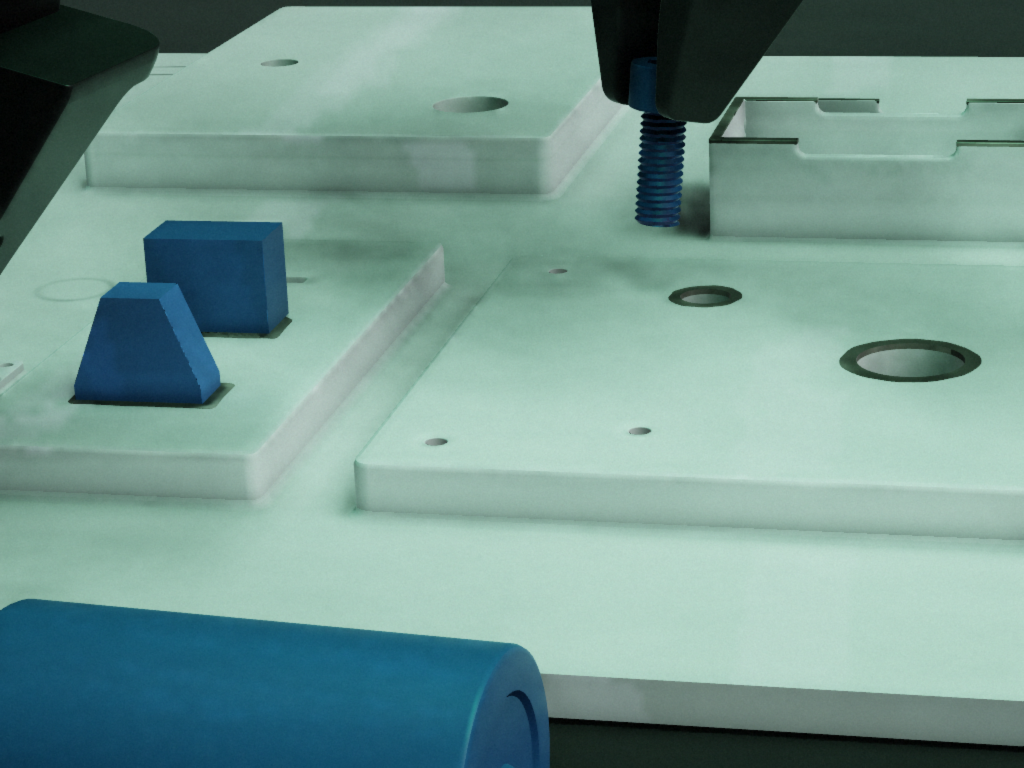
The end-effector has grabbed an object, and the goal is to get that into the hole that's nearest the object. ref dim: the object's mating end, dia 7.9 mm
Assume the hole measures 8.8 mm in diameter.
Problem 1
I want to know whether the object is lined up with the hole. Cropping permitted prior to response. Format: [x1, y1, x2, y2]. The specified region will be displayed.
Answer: [470, 90, 770, 390]
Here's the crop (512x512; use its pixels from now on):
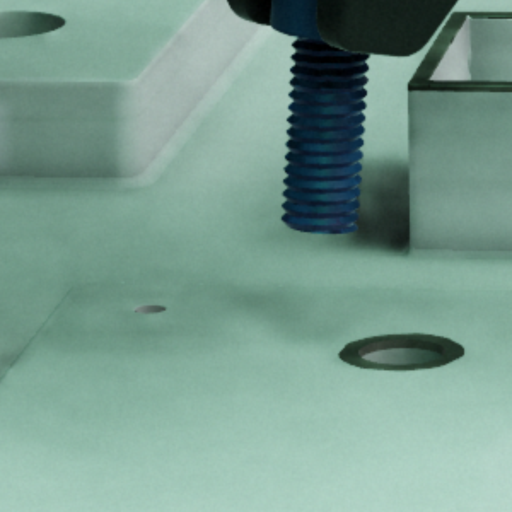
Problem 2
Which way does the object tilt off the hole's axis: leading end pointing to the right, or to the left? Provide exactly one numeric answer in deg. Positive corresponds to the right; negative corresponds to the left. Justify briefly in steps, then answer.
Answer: Leading end at [319, 225]
10 mm back along its center line: [325, 128]
If it were straight, that would be at [317, 129]
The difference has a component of 8.5 px to the right
At about 9.96 px/mm, that's 8.5 / 9.96 = 0.9 mm
Its tail end leans asin(0.9 / 10) = 5° that way, so its leading end points to the left
Answer: -5
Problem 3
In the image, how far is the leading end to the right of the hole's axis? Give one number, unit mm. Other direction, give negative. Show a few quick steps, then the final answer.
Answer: Leading end at [319, 225], hole at [402, 351]
Gap along the axis ≈ 12.7 mm
Pushed straight in, it lands at [322, 345]
Its miss has a component of 80.0 px to the left
Scale that way ≈ 9.85 px/mm
Offset = 80.0 / 9.85 = 8.1 mm
Answer: -8.1
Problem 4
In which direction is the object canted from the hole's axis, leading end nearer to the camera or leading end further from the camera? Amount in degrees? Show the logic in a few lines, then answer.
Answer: Leading end at [319, 225]
10 mm back along its center line: [325, 128]
If it were straight, that would be at [317, 129]
The difference has a component of 1.0 px further from the camera
At about 2.4 px/mm, that's 1.0 / 2.4 = 0.4 mm
Its tail end leans asin(0.4 / 10) = 2° that way, so its leading end points nearer to the camera
Answer: Nearer, 2 degrees
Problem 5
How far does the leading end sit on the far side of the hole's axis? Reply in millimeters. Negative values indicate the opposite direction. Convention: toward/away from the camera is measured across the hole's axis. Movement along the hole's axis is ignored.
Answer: 2.8
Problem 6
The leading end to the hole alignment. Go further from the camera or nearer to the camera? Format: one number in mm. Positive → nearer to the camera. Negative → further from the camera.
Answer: 2.8
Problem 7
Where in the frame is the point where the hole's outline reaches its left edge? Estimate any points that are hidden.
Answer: [358, 352]
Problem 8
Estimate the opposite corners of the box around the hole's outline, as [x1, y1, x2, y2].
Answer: [358, 339, 445, 364]
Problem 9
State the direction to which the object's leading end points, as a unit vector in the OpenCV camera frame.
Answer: [-0.05, 0.96, 0.28]
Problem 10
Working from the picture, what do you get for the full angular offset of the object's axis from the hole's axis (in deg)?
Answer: 5 degrees
